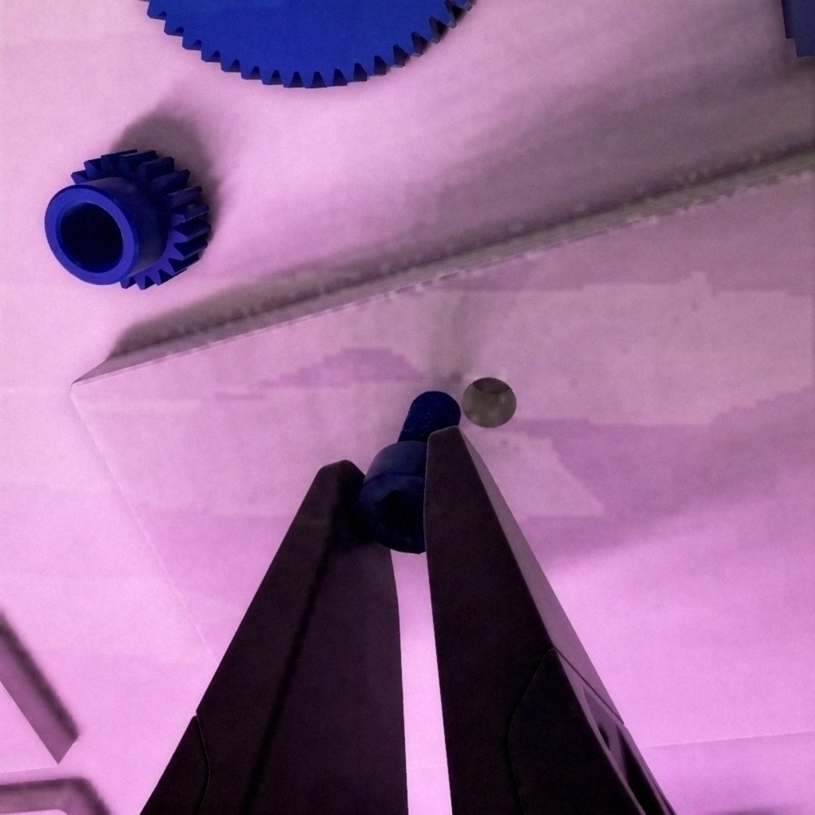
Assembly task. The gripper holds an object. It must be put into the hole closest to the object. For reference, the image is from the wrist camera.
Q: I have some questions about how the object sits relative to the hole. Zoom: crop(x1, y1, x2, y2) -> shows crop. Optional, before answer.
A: crop(320, 310, 560, 550)
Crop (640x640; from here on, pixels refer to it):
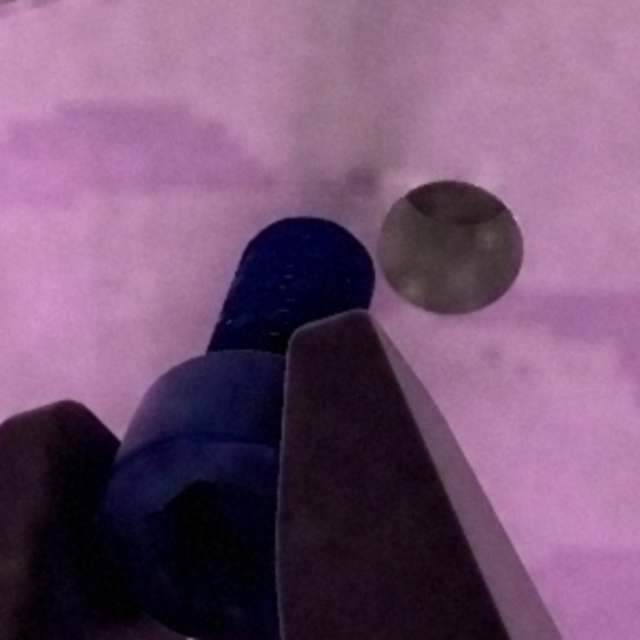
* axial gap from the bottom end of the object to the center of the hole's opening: 5.3 mm
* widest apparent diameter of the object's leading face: 136 px
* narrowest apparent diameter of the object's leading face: 118 px
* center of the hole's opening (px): (449, 249)
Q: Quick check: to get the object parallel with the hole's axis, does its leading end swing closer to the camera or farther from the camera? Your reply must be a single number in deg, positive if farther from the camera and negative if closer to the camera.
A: +2.4
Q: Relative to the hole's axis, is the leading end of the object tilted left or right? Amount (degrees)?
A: 1.5° right
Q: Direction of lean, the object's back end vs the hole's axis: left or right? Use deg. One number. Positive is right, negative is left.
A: -1.5
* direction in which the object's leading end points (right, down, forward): [0.19, -0.45, 0.87]
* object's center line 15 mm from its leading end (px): (266, 399)
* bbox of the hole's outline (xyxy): [379, 183, 521, 313]
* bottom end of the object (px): (308, 273)
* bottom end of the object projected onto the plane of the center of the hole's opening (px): (318, 238)
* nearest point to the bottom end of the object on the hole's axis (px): (444, 285)
